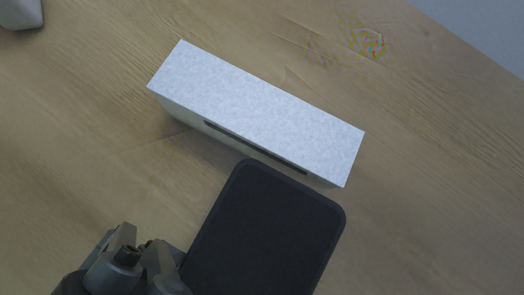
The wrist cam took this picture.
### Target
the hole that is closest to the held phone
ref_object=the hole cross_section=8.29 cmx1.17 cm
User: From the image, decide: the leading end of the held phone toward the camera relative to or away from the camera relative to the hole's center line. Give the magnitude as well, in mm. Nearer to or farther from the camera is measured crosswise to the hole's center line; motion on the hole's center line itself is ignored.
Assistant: Hard to tell from this view: probably between 4.0 mm toward and 8.0 mm away. I'd look again from closer, or from another side.
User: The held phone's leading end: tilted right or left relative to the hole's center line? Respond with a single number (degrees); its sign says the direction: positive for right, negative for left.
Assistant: 2
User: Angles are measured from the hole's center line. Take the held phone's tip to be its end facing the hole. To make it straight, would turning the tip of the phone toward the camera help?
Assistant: No
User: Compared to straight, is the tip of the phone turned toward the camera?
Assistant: Yes
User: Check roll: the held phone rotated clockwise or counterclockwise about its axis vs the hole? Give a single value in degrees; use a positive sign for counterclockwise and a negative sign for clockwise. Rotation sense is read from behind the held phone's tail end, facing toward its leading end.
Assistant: 4
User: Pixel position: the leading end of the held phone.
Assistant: [295, 180]
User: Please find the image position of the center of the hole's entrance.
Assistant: [255, 148]
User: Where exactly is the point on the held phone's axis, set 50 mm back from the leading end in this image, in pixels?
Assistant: [260, 247]
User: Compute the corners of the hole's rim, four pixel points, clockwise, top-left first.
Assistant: [202, 118], [310, 174], [305, 175], [204, 124]
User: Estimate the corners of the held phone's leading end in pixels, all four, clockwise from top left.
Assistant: [251, 156], [344, 206], [339, 204], [252, 157]
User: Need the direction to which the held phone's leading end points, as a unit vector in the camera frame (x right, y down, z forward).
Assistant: [0.48, -0.87, 0.09]
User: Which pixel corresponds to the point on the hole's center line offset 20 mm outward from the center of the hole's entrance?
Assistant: [242, 173]
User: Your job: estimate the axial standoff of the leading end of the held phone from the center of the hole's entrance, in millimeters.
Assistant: 8.0 mm
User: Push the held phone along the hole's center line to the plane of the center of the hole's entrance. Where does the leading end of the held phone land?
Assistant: [300, 170]
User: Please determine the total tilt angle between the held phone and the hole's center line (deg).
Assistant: 9 degrees
